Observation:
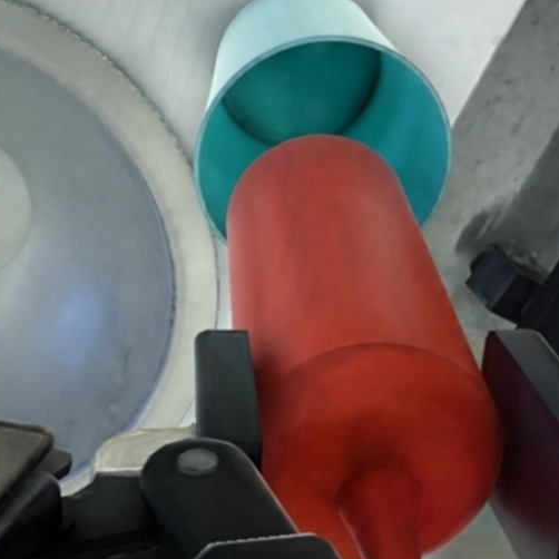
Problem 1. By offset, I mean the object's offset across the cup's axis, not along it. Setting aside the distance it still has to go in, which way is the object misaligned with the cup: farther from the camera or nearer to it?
Farther
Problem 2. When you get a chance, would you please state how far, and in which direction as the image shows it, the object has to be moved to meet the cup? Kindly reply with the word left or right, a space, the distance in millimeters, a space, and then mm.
right 3.4 mm
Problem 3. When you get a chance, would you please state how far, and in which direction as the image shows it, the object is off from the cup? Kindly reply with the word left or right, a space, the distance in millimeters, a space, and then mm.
left 3.4 mm
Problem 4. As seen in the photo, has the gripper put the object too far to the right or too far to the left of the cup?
It has put it too far to the left.
